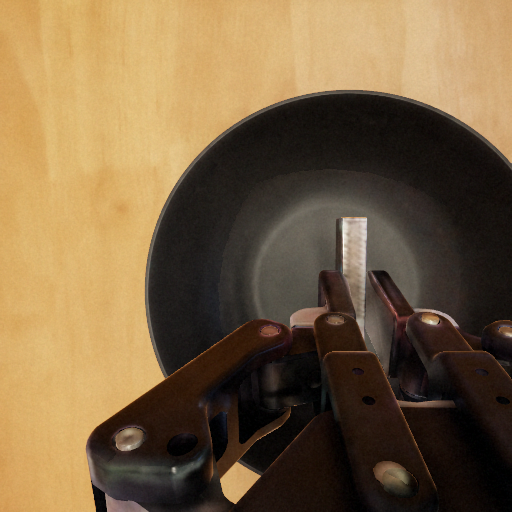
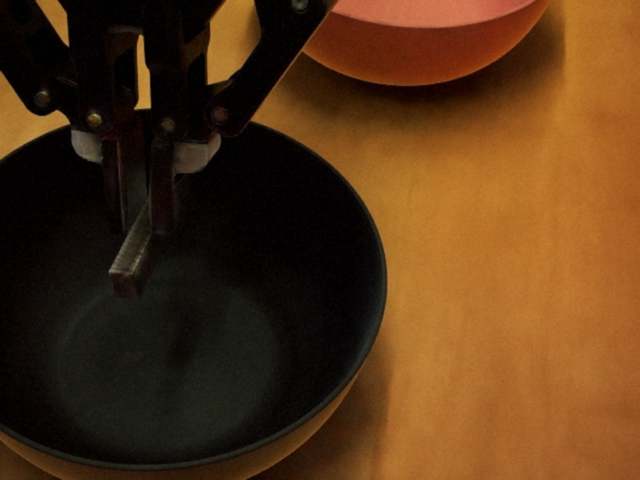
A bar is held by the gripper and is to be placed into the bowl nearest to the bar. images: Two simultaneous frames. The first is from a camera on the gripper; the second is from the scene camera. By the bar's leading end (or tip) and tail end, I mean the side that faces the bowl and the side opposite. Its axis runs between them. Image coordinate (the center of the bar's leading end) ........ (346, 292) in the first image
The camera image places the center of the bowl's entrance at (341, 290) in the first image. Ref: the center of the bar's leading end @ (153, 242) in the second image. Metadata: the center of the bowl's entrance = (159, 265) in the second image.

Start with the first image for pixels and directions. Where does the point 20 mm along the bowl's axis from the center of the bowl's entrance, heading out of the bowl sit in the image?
(344, 292)
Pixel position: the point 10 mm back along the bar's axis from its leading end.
(351, 295)
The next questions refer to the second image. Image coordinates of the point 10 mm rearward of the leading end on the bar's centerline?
(149, 222)
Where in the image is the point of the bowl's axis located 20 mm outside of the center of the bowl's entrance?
(156, 230)
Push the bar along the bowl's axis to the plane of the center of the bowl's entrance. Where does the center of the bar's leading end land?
(156, 264)
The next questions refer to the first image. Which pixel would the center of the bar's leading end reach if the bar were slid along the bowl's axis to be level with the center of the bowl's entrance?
(344, 290)
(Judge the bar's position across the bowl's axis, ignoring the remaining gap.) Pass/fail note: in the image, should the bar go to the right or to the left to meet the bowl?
To the left
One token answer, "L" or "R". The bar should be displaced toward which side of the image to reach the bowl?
L
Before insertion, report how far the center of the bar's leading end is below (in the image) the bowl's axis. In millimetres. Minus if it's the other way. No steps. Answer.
0.1
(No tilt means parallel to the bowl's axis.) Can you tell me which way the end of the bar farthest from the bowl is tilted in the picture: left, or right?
Right
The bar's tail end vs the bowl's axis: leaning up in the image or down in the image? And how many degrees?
Down, 5 degrees
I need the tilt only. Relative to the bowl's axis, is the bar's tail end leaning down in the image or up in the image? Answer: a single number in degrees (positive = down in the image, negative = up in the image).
5
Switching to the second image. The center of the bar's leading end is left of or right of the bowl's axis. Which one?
Left
